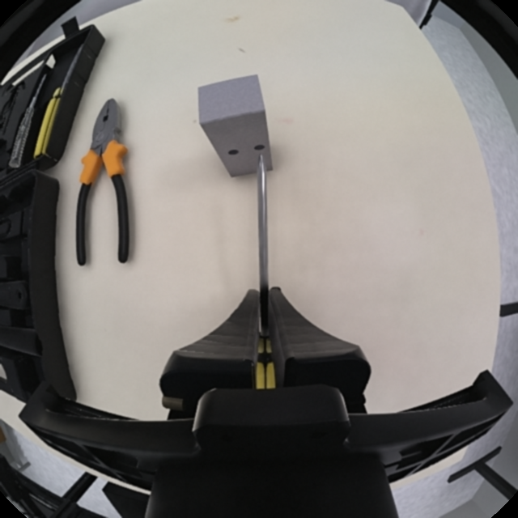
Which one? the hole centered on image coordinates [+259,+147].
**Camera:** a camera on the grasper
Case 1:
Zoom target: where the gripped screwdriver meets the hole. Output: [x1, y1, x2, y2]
[200, 110, 300, 210]
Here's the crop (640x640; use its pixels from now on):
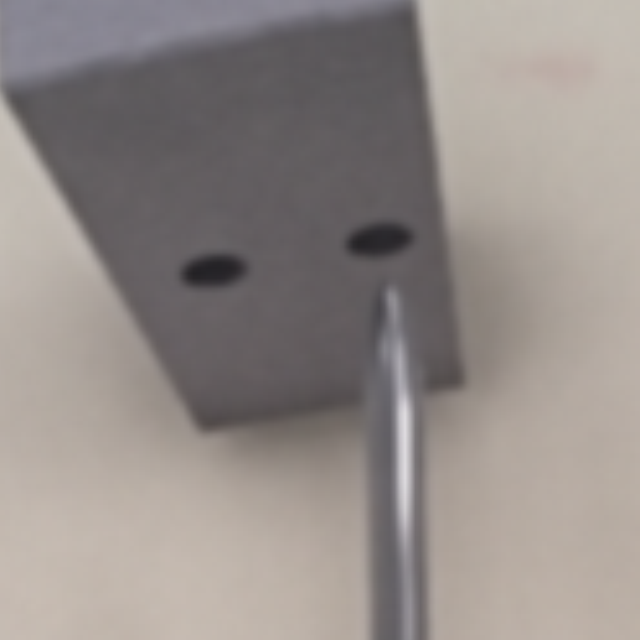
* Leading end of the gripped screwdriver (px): (391,283)
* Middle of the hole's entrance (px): (379,240)
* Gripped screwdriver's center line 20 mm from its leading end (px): (397,530)
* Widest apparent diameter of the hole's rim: 69 px
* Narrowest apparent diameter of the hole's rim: 33 px
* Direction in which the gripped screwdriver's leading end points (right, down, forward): [-0.02, -0.99, -0.13]
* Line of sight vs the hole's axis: 61 degrees
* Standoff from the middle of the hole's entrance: 9.3 mm
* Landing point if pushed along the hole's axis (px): (374,185)

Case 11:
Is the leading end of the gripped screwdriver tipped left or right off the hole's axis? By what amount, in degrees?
Right, 8 degrees

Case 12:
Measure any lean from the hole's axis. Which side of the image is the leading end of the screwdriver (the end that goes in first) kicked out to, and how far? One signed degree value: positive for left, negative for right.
-8°

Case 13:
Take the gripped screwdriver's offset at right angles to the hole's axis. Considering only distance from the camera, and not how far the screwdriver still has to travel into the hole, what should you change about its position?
Move it farther from the camera

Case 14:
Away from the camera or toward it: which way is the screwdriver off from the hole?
toward

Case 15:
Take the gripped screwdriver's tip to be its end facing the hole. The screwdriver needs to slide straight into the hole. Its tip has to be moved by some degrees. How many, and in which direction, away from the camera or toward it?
10 degrees, away from the camera.

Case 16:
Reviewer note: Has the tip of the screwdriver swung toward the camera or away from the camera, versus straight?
The tip has swung 10° toward the camera.
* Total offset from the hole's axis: 9.3 mm
